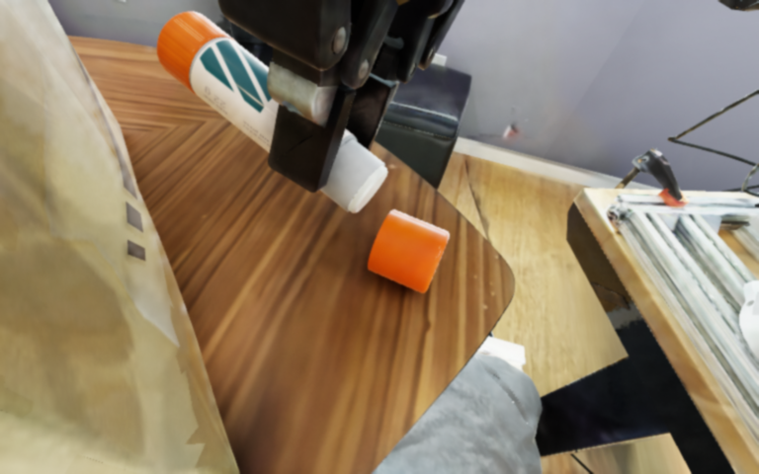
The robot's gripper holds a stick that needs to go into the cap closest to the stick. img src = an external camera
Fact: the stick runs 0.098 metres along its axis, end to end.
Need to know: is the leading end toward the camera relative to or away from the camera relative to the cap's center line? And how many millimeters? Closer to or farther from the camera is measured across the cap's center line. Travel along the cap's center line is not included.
Unclear from this view: somewhere between 8 mm toward and 2 mm away. I'd look again from closer, or from another side.
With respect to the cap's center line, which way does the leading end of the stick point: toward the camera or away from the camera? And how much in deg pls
8° away
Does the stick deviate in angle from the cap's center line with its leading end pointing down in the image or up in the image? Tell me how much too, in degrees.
16° down
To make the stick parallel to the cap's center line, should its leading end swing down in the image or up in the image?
up
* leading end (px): (372, 193)
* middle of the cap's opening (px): (381, 239)
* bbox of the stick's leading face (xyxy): [354, 170, 389, 214]
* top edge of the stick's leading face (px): (389, 170)
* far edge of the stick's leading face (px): (374, 194)
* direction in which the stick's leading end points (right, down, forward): [0.78, 0.62, -0.02]
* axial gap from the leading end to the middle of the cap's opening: 10 mm
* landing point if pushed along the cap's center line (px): (394, 201)
